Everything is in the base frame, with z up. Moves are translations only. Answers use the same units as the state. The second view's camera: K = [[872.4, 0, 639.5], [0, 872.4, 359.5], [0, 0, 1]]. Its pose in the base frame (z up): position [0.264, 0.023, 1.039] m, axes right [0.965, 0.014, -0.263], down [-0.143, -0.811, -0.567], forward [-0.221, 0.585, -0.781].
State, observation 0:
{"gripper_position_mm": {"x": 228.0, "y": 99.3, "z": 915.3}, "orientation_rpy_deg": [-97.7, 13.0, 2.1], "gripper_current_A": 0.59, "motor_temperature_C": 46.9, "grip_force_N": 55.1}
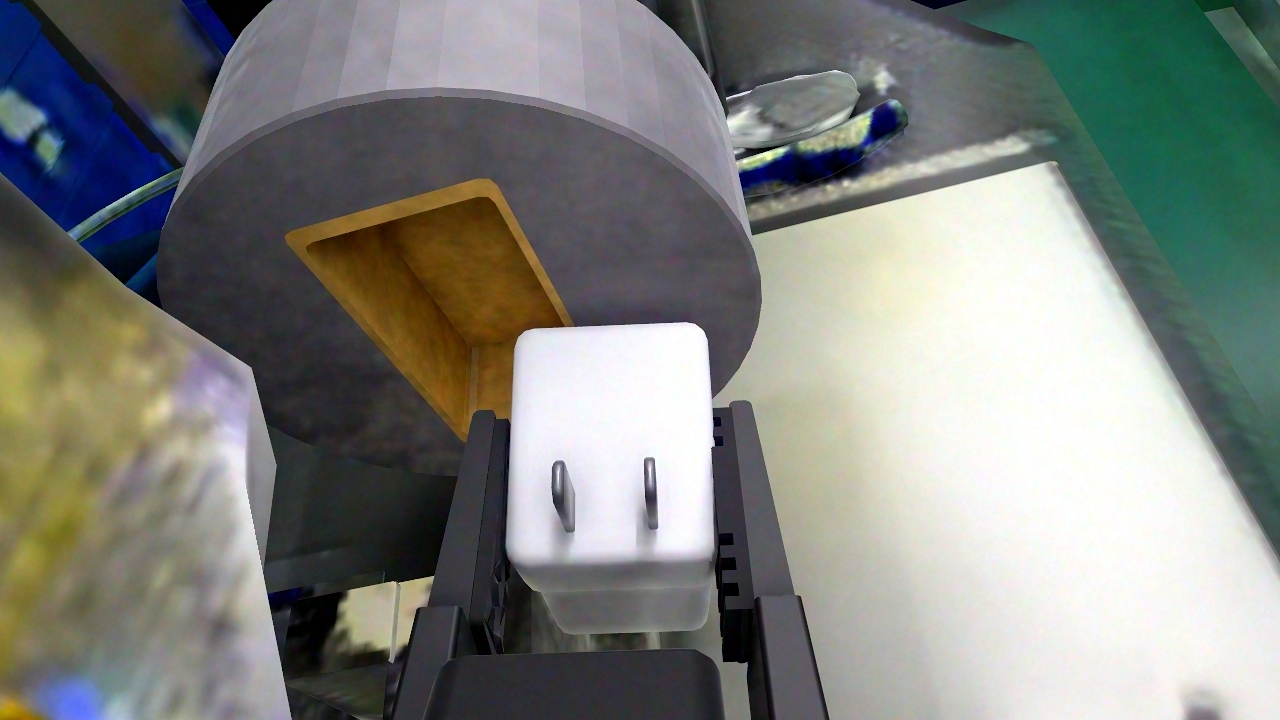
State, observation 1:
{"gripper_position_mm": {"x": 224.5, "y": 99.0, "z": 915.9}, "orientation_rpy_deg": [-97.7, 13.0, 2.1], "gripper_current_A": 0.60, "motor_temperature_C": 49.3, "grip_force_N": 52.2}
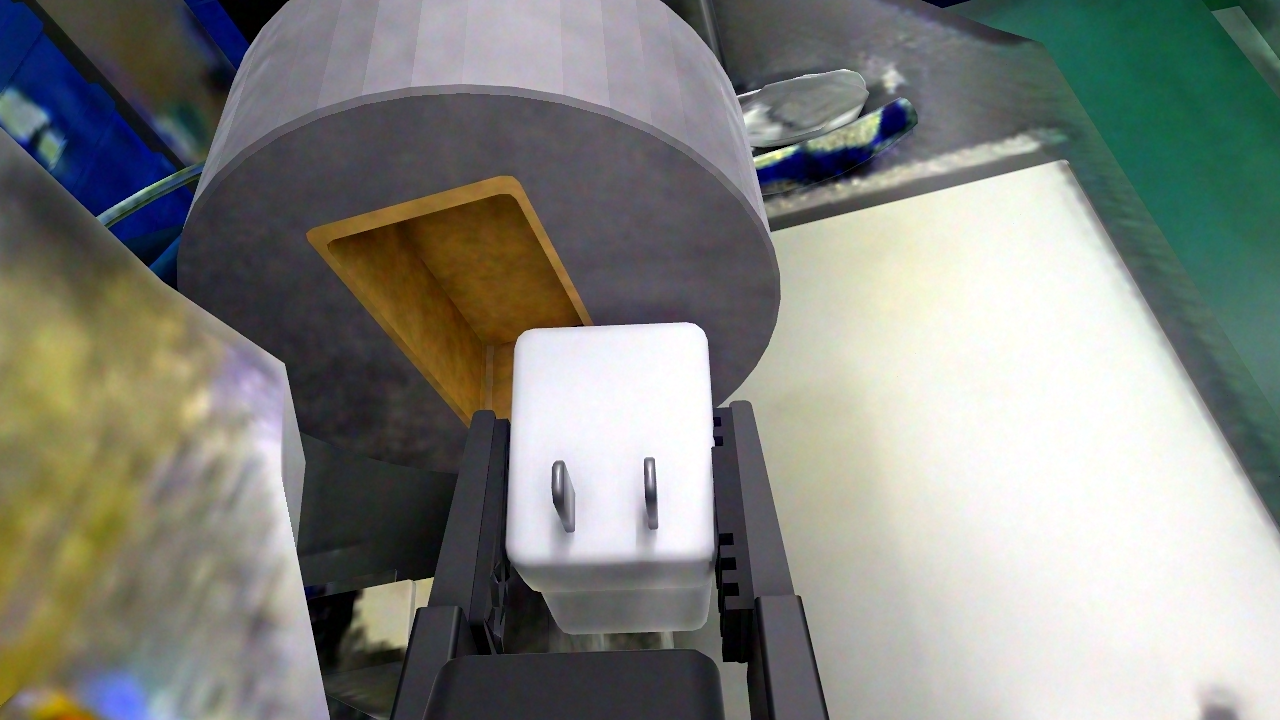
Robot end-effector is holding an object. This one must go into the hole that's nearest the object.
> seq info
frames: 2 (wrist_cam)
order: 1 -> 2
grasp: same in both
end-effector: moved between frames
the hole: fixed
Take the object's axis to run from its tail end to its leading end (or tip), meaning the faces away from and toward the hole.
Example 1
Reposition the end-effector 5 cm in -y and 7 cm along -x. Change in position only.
{"x": -70.0, "y": -50.0, "z": 0.0}
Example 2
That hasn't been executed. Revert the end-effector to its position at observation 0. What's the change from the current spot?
{"x": 3.5, "y": 0.3, "z": -0.6}
